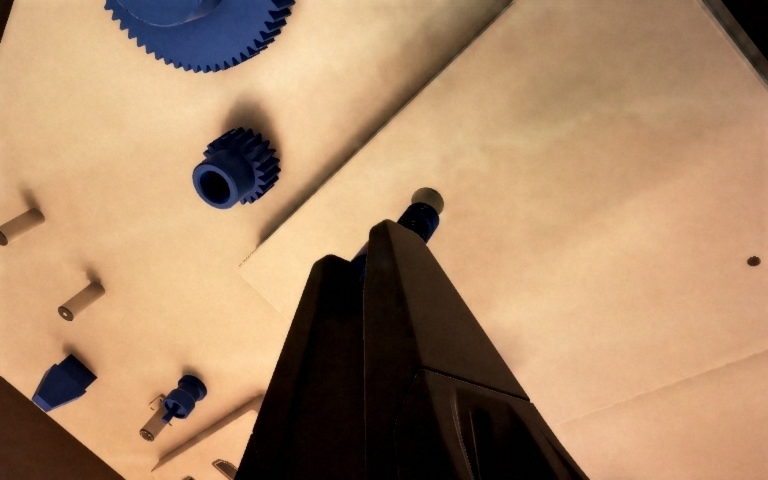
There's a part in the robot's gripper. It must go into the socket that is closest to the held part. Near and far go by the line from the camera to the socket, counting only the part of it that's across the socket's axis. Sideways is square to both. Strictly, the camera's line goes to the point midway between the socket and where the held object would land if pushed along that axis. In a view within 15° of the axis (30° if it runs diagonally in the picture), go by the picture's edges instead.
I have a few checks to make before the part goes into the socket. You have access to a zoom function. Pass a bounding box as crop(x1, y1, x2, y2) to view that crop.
crop(360, 90, 520, 250)
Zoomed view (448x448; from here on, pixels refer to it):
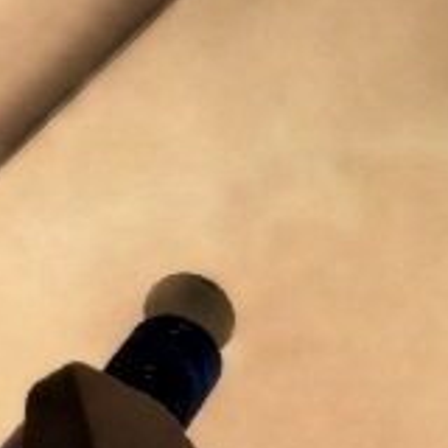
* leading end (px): (175, 356)
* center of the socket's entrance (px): (188, 315)
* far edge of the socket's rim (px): (169, 349)
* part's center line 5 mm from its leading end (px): (155, 384)
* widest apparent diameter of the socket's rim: 92 px
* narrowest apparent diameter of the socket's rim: 78 px
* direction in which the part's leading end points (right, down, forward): [0.38, -0.48, 0.79]
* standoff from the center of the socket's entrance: 20.7 mm
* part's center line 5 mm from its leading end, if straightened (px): (157, 386)
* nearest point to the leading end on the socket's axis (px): (122, 425)
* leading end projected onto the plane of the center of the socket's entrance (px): (238, 250)
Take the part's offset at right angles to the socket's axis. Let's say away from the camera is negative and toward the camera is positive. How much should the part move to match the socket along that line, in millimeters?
-9.0 mm
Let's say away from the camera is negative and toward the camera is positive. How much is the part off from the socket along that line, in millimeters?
+9.0 mm
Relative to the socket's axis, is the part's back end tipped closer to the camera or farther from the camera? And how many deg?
0°
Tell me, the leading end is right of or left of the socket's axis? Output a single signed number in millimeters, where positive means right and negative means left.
0.8
